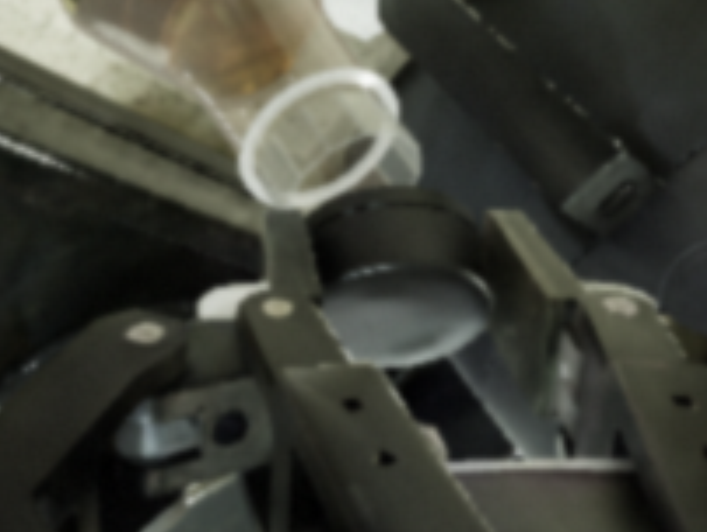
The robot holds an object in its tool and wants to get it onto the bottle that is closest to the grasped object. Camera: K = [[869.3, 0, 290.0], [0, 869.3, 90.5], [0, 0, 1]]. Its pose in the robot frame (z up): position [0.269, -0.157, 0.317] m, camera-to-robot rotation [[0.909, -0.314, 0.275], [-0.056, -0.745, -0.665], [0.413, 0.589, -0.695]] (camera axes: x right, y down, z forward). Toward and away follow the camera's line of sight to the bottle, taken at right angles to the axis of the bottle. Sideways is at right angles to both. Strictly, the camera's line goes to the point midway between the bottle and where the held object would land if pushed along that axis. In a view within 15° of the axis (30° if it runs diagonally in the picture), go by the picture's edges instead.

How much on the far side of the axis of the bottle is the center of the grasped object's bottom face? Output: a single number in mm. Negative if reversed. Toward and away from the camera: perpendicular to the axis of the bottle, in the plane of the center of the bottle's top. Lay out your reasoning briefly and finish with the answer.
Leading end at (383, 242), bottle at (354, 190)
Gap along the axis ≈ 13.1 mm
Pushed straight on, it lands at (352, 199)
Its miss has a component of 5.9 px farther from the camera
Scale that way ≈ 2.8 px/mm
Offset = 5.9 / 2.8 = 2.1 mm
Final answer: 2.1

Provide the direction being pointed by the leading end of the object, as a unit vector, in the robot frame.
[0.37, 0.05, -0.93]

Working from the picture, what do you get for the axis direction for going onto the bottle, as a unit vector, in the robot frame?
[0.00, 0.00, -1.00]

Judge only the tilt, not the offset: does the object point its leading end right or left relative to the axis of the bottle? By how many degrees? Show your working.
Leading end at (383, 242)
10 mm back along its center line: (389, 285)
If it were straight, that would be at (408, 279)
The difference has a component of 18.6 px left
At about 5.15 px/mm, that's 18.6 / 5.15 = 3.6 mm
Its tail end leans asin(3.6 / 10) = 21° that way, so its leading end points right
Final answer: right, 21°

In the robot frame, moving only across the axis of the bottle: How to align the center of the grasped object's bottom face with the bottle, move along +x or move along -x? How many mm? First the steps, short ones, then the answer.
Move right ≈ 1.4 mm, along [0.93, 0.37, 0.00]
Move farther from the camera ≈ -2.1 mm, along [0.37, -0.93, 0.00]
x: 1.4 × 0.93 + -2.1 × 0.37 = 0.5 mm
Final answer: +x, 0.5 mm

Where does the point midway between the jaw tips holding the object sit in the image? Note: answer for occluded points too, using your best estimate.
(387, 255)

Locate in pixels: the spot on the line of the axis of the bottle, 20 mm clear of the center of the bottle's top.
(402, 259)

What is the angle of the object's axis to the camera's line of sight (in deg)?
55°

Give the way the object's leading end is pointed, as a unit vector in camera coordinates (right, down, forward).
[-0.05, -0.70, 0.71]
